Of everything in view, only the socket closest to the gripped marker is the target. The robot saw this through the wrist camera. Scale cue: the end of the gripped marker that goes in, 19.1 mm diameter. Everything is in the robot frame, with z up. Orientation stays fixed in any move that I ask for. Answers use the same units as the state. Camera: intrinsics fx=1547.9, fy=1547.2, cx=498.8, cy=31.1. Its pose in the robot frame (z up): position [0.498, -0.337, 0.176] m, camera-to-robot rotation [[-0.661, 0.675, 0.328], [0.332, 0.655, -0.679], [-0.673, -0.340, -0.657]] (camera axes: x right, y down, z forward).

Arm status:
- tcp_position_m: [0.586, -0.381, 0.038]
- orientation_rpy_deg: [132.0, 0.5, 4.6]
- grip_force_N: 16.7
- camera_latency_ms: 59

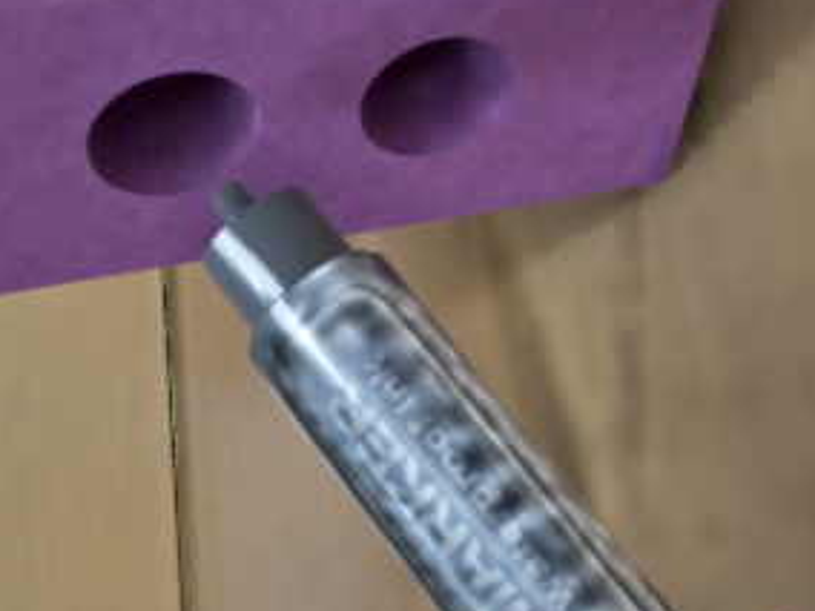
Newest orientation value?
[132.0, 0.5, 4.6]
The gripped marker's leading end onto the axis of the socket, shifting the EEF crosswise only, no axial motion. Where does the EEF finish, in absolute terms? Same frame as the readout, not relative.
[0.589, -0.381, 0.040]
